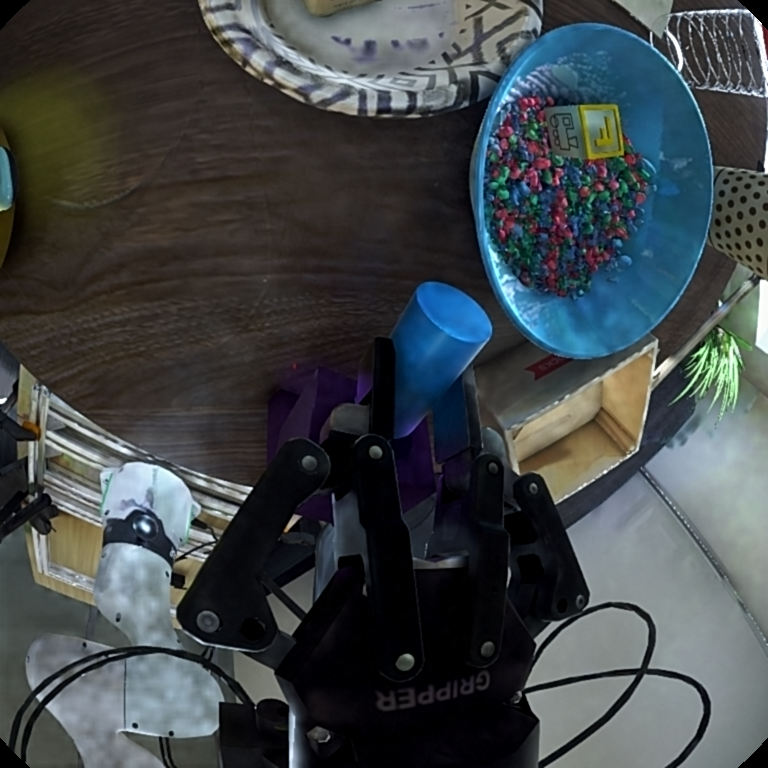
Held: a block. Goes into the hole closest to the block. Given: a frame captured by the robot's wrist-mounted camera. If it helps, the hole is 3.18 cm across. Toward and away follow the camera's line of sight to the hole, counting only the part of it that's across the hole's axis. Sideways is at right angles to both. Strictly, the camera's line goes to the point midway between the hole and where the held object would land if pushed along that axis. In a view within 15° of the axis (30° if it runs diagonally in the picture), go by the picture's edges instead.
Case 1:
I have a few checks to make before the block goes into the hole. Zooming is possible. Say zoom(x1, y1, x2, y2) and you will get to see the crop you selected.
zoom(350, 260, 600, 510)
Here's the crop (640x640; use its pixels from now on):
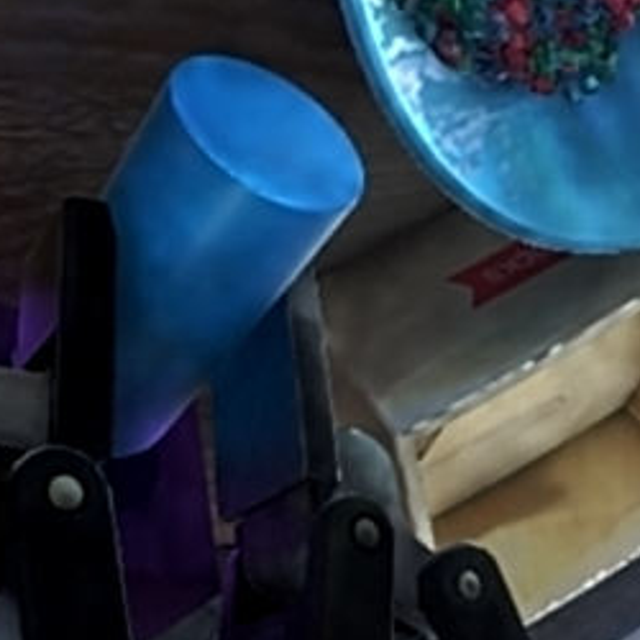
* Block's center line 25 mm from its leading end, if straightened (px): (176, 292)
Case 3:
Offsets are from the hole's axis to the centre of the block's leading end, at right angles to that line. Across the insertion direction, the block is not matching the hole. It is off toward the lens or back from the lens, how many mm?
Back from the lens, 5 mm.
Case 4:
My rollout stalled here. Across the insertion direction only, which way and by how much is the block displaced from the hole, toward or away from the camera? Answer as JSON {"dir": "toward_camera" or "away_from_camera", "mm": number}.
{"dir": "away_from_camera", "mm": 5}
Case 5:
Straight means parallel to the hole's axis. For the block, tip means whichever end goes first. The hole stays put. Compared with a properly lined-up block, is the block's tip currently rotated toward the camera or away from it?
The tip is rotated 9° away from the camera.
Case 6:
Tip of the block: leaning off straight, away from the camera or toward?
Away
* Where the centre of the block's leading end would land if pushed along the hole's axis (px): (78, 400)
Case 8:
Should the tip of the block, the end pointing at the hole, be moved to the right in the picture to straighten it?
No
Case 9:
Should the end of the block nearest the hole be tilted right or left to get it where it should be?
left
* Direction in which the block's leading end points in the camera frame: [-0.38, 0.60, 0.70]
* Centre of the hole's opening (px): (82, 431)
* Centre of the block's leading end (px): (92, 384)
